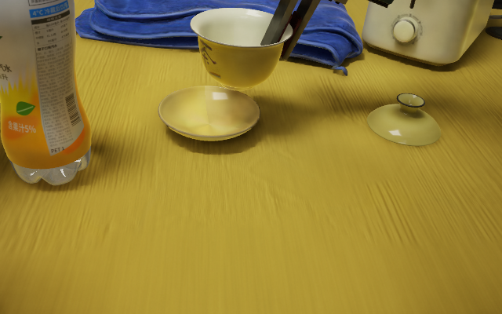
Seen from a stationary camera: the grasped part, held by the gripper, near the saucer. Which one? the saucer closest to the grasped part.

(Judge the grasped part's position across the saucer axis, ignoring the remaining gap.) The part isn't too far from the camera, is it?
Yes, it is.
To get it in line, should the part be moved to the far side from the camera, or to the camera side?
To the camera side, 11.1 mm.
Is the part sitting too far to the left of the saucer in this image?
No
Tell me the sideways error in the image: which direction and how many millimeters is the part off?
Right, 25.3 mm
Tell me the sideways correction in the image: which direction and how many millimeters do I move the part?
Left, 25.3 mm
